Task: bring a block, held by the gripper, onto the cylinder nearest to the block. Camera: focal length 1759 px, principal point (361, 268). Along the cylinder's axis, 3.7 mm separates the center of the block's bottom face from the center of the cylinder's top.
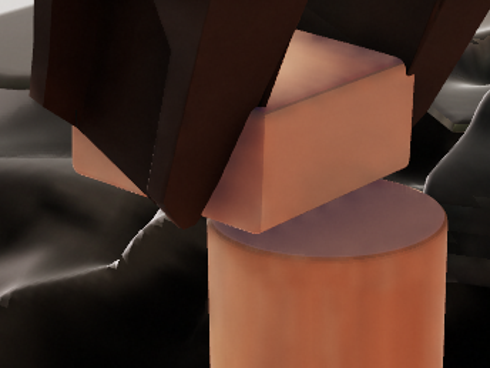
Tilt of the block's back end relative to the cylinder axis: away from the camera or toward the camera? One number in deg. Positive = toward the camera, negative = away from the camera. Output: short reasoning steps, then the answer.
Bottom at (242, 171)
10 mm back along its center line: (244, 92)
If it were straight, that would be at (241, 92)
The difference has a component of 0.6 px toward the camera
At about 2.43 px/mm, that's 0.6 / 2.43 = 0.2 mm
Its back end leans asin(0.2 / 10) = 1° that way, so its bottom points away from the camera
=> 1
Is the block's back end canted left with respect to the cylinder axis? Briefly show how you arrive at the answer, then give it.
Bottom at (242, 171)
10 mm back along its center line: (244, 92)
If it were straight, that would be at (241, 92)
The difference has a component of 3.4 px right
At about 8.37 px/mm, that's 3.4 / 8.37 = 0.4 mm
Its back end leans asin(0.4 / 10) = 2° that way, so its bottom points left
=> no
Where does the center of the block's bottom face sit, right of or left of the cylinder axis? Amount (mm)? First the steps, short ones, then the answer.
Bottom at (242, 171), cylinder at (327, 212)
Gap along the axis ≈ 3.7 mm
Pushed straight on, it lands at (242, 199)
Its miss has a component of 84.5 px left
Scale that way ≈ 8.23 px/mm
Offset = 84.5 / 8.23 = 10.3 mm
=> 10.3 mm left
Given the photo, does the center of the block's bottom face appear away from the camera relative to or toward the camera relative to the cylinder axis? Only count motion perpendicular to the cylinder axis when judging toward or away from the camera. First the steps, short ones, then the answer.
Bottom at (242, 171), cylinder at (327, 212)
Gap along the axis ≈ 3.7 mm
Pushed straight on, it lands at (242, 199)
Its miss has a component of 12.9 px away from the camera
Scale that way ≈ 2.88 px/mm
Offset = 12.9 / 2.88 = 4.5 mm
=> away
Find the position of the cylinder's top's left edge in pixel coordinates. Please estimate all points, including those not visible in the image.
(206, 212)
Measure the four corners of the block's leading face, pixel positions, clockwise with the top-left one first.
(68, 172), (227, 114), (411, 169), (260, 238)
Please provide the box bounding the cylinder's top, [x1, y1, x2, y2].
[207, 173, 448, 256]
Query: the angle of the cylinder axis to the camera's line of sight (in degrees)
69
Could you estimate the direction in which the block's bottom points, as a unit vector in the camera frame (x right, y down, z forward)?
[-0.05, 0.91, 0.40]
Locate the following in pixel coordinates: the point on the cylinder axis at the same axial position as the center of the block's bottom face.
(327, 183)
